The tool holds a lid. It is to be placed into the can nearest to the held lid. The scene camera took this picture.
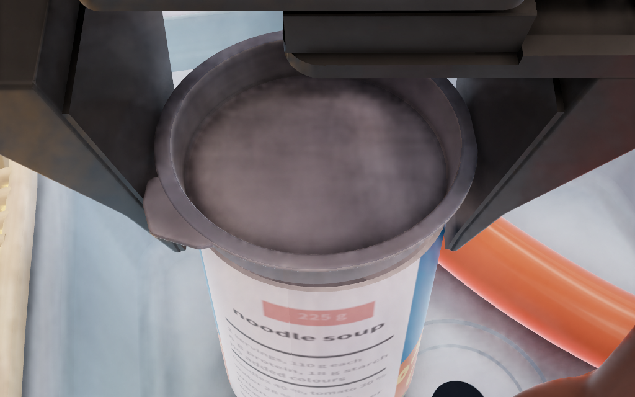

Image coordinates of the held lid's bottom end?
[316, 166]

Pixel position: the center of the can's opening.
[319, 182]

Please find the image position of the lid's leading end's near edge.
[316, 285]

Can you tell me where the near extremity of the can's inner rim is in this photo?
[320, 288]

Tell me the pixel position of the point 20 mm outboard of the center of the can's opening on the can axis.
[319, 118]

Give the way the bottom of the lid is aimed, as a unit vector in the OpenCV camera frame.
[0.00, 0.60, 0.80]

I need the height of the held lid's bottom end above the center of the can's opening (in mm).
10

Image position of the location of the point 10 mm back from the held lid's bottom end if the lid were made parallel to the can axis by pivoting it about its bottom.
[315, 133]

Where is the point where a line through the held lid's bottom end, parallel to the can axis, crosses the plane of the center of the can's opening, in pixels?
[316, 198]

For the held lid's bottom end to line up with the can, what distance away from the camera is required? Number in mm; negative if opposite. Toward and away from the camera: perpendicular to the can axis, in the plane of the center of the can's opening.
5

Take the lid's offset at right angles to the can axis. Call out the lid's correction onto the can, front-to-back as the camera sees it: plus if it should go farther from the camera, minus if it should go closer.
+5 mm

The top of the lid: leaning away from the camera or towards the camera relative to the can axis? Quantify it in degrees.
5 degrees towards

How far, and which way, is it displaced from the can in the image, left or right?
1 mm left

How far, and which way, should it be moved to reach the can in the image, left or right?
1 mm right
